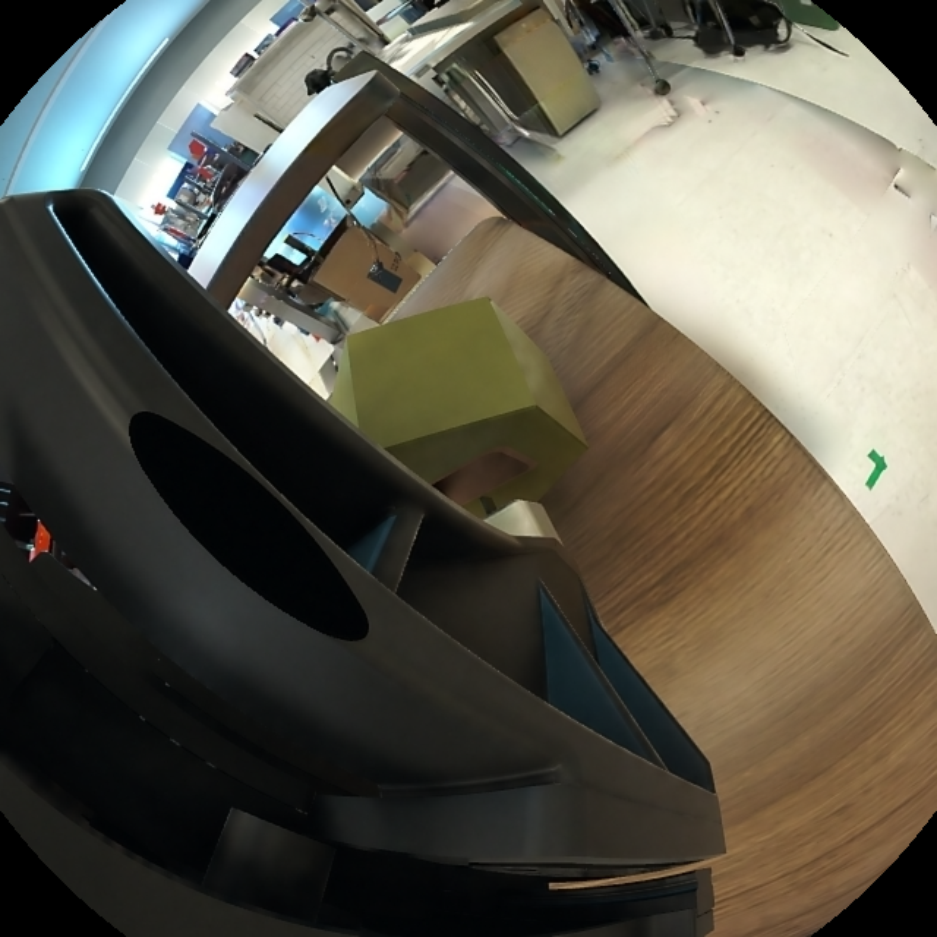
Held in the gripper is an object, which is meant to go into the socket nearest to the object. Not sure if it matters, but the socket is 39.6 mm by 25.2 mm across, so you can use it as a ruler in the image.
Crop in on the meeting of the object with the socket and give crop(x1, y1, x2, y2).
crop(300, 380, 550, 630)
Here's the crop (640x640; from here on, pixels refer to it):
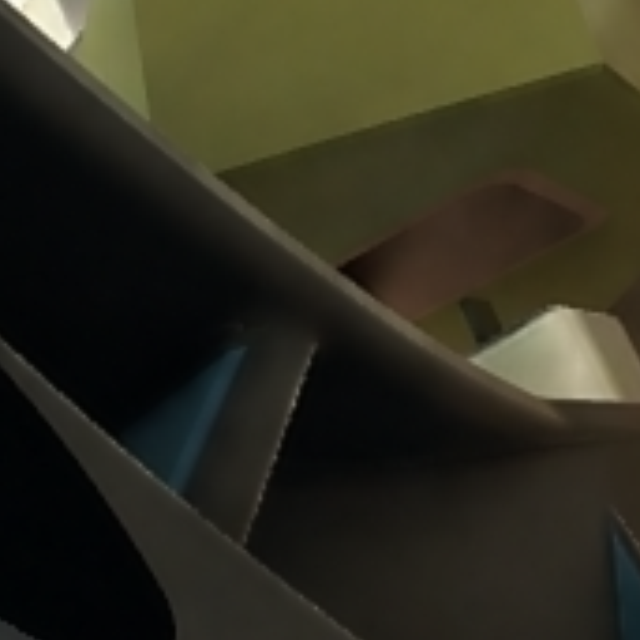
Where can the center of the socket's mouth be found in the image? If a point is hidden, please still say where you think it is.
(422, 270)
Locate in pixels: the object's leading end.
(435, 327)
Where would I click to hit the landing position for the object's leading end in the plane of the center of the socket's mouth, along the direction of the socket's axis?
(419, 271)
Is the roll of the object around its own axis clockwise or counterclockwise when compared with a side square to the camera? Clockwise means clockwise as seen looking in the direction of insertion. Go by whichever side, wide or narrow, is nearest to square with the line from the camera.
Counterclockwise
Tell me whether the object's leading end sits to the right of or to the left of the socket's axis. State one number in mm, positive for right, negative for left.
-0.4
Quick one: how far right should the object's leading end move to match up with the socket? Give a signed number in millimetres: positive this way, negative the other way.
0.4
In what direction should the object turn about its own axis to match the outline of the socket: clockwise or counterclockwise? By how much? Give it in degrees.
1° clockwise
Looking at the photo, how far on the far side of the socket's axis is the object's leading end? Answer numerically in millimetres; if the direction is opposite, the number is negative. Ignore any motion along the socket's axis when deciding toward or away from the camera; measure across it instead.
-0.2
